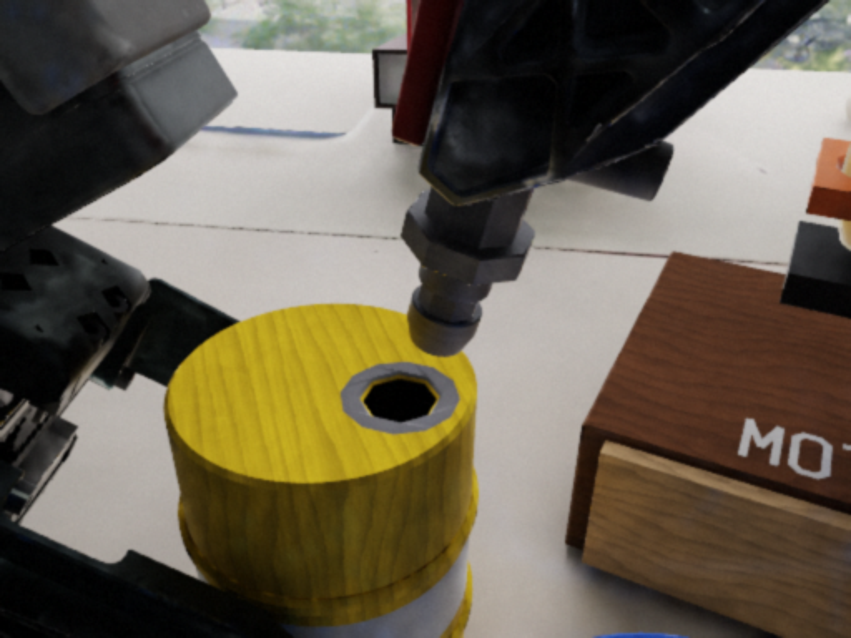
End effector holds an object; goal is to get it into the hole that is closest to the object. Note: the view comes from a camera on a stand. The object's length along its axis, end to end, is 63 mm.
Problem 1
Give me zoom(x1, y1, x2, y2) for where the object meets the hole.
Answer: zoom(190, 110, 650, 570)
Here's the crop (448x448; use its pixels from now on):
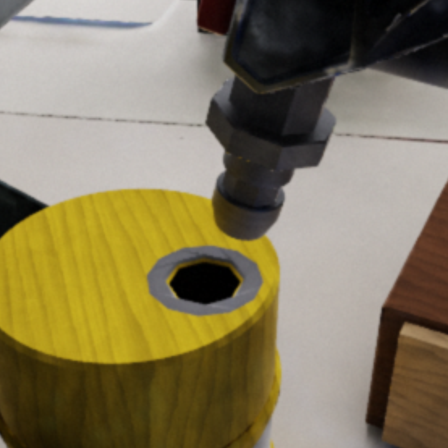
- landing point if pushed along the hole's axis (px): (239, 298)
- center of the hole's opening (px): (205, 278)
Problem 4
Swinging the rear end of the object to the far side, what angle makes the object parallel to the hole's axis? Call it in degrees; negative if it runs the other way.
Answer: 6
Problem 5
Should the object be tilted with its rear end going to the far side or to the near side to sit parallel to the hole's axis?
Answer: far side
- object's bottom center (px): (240, 223)
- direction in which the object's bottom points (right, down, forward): [-0.22, 0.77, 0.60]
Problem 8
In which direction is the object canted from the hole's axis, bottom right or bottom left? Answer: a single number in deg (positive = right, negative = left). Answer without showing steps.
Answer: -12
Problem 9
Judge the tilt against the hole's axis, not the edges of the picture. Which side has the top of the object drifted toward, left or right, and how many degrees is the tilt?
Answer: Right, 12°
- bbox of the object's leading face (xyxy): [211, 204, 268, 243]
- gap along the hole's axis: 16.7 mm
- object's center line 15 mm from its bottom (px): (261, 154)
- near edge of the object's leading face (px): (240, 242)
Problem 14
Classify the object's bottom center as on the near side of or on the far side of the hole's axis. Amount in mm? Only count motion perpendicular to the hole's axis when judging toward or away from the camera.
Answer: 6.0 mm to the near side
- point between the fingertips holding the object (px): (257, 58)
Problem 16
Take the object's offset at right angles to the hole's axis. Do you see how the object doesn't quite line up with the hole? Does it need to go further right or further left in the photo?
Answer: It needs to go further left.
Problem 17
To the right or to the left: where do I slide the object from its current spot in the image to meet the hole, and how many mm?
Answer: To the left, 6.5 mm
